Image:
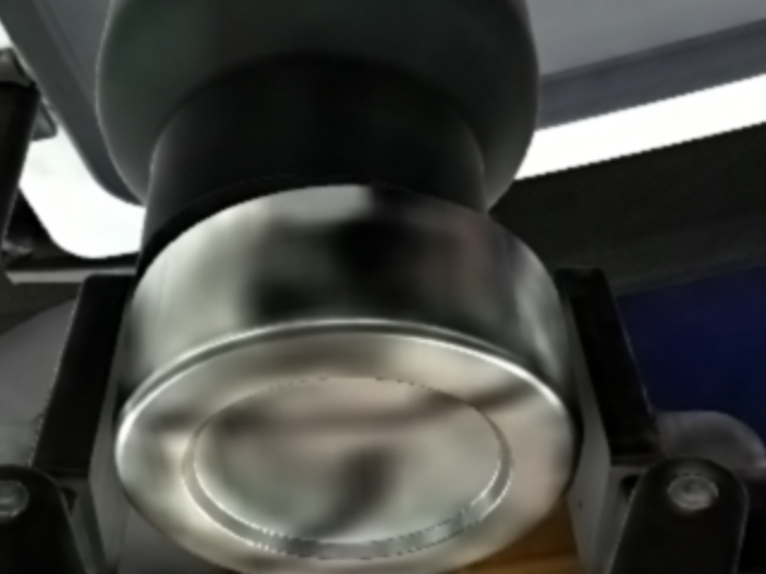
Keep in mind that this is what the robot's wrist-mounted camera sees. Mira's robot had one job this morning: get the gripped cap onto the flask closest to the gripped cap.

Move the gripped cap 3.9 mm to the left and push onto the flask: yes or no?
No. Tilt the gripped cap's rear end 5° away from the viewer, pivoting on its leading end. Then make that move, and guide it straight on.
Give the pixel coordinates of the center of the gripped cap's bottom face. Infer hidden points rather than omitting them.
[345, 342]
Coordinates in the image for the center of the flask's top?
[315, 299]
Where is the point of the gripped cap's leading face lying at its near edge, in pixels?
[347, 181]
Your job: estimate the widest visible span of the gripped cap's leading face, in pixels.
433 px
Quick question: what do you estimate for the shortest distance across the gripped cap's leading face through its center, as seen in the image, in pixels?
281 px
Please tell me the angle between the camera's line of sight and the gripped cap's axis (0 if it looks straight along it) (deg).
49°
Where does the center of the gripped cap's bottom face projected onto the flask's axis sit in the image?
[315, 340]
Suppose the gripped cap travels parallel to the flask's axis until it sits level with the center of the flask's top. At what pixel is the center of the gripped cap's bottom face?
[345, 300]
